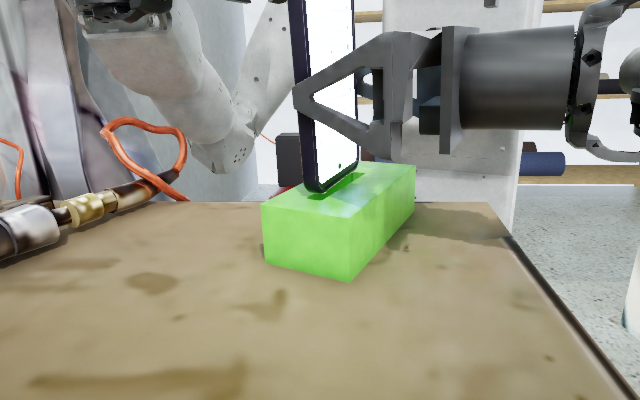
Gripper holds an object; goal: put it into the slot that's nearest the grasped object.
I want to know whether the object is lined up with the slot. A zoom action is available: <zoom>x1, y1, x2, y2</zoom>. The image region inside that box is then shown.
<zoom>140, 0, 480, 340</zoom>
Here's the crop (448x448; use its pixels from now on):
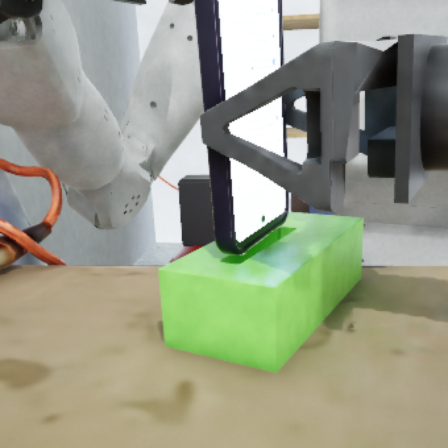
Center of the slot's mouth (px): (261, 243)
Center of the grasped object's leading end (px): (256, 238)
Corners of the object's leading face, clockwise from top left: (221, 256), (270, 222), (286, 223), (240, 258)
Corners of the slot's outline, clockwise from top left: (217, 261), (279, 226), (297, 228), (238, 264)
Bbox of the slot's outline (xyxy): [217, 226, 297, 264]
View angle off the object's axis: 72°
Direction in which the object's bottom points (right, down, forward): [0.07, 0.93, 0.36]
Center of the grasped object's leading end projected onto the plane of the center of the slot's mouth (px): (257, 242)
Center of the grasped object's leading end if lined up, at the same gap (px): (261, 239)
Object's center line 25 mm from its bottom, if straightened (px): (255, 198)
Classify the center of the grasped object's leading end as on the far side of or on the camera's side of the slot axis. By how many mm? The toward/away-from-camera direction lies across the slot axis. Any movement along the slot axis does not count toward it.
Can't tell exactly from this view: somewhere between 6.0 mm to the camera's side and 7.0 mm to the far side. I'd look again from closer, or from another side.
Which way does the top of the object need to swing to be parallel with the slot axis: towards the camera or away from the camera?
Away
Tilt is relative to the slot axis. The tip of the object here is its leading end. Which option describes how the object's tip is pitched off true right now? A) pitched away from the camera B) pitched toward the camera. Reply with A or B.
A
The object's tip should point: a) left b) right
a
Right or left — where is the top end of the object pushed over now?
It is pushed over to the left.
